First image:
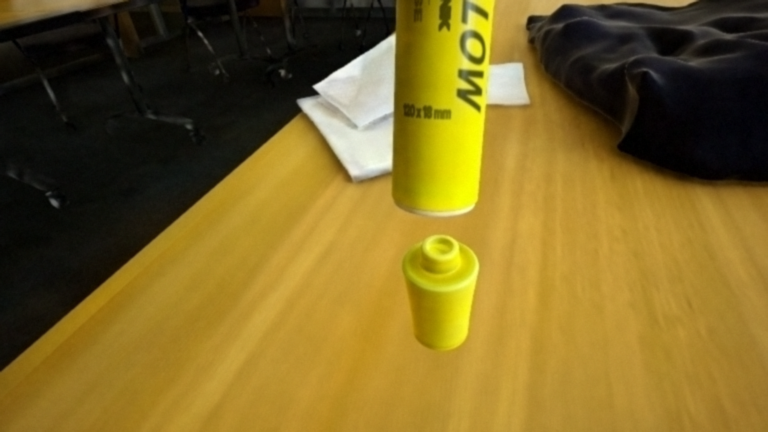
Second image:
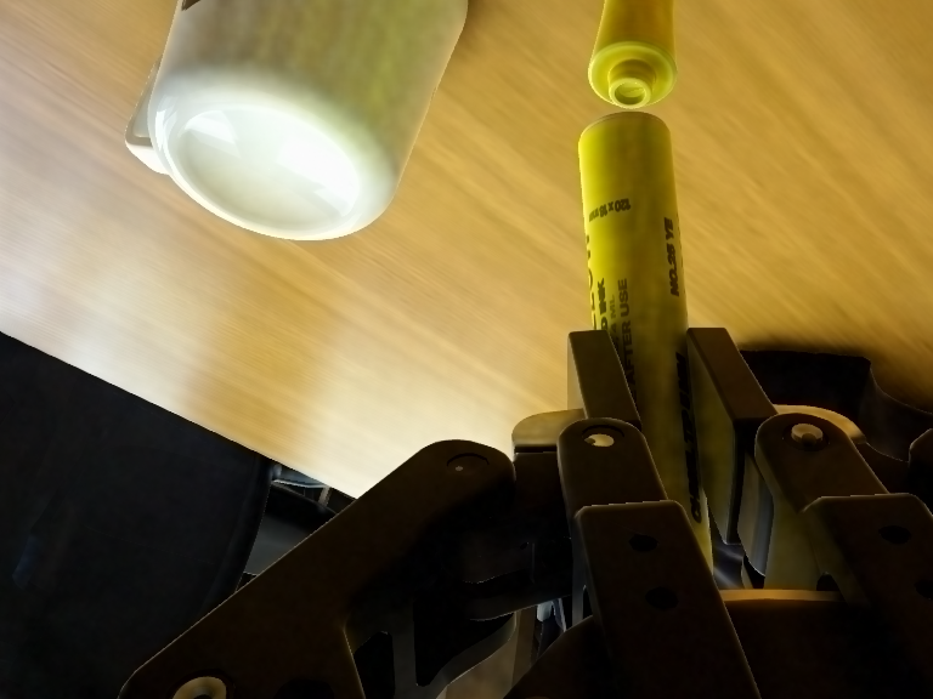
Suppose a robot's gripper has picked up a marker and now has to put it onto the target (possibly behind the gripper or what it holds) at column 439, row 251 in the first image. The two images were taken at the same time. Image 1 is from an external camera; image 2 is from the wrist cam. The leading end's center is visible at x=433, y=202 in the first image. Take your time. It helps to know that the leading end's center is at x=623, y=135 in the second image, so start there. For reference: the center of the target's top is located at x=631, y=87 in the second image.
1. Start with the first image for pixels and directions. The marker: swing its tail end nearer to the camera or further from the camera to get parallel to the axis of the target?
Nearer
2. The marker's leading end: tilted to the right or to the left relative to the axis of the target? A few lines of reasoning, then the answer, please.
Leading end at x=433, y=202
30 mm back along its center line: x=442, y=53
If it were straight, that would be at x=431, y=59
The difference has a component of 10.7 px to the right
At about 5.57 px/mm, that's 10.7 / 5.57 = 1.9 mm
Its tail end leans asin(1.9 / 30) = 4° that way, so its leading end points to the left
Answer: Left
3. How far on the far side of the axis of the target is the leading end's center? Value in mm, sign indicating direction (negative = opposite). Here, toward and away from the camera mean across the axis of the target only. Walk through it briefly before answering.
The first image: leading end at x=433, y=202, target at x=439, y=251
The second image: leading end at x=623, y=135, target at x=631, y=87
Let g be the gap along the axis, d the offset away from the first image's camera, and s the offset to the right in the first image
s ≈ -1.3 mm
In the first image it looks 10.6 mm out along the axis: 0.76 g + 0.65 d + 0.01 s = 10.6
In the second image it looks -0.5 mm across the axis (right is positive): 0.81 d - 0.58 s = -0.5
Solving: g = 15.3 mm, d = -1.5 mm
Answer: -1.5
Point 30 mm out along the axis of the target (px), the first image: x=439, y=136
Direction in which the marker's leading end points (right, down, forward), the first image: [-0.01, 0.92, 0.38]
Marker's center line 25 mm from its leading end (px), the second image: x=633, y=247
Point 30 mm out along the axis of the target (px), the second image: x=620, y=198
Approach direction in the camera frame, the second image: [0.16, -0.85, 0.50]
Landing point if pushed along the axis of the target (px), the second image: x=629, y=80
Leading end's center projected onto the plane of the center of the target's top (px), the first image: x=434, y=255
